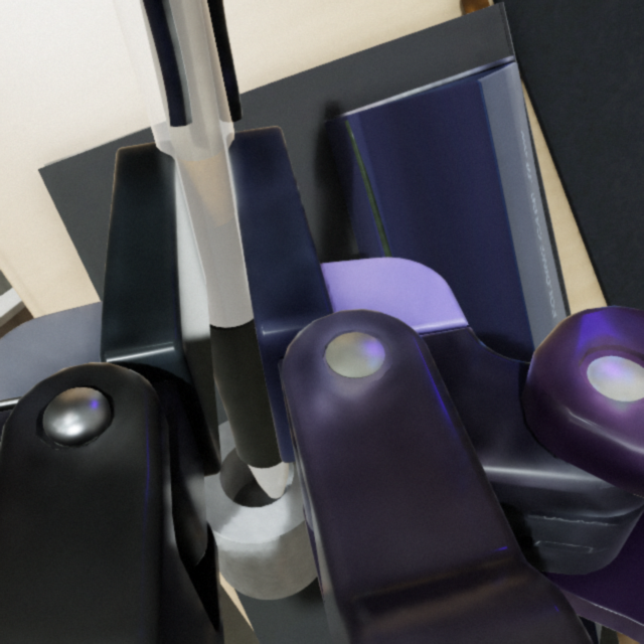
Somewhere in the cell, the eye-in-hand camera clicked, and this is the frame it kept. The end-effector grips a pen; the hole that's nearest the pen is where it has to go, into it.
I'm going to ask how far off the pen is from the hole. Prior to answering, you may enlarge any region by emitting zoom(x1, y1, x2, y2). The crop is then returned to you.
zoom(190, 370, 420, 600)
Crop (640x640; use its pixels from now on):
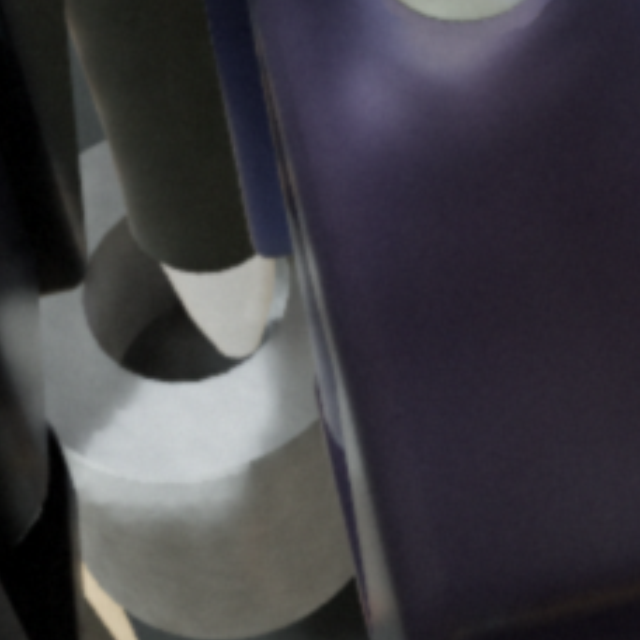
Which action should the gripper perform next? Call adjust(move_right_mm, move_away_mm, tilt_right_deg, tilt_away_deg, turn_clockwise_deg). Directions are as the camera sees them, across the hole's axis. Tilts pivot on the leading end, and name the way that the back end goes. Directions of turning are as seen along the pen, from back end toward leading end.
adjust(-3.2, 6.4, 1, -6, 0)
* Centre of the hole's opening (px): [186, 284]
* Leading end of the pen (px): [238, 336]
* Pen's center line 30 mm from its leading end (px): [185, 97]
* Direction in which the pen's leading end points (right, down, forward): [0.07, 0.71, 0.70]
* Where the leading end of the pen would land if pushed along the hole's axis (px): [240, 347]
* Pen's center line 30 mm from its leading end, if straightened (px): [200, 133]
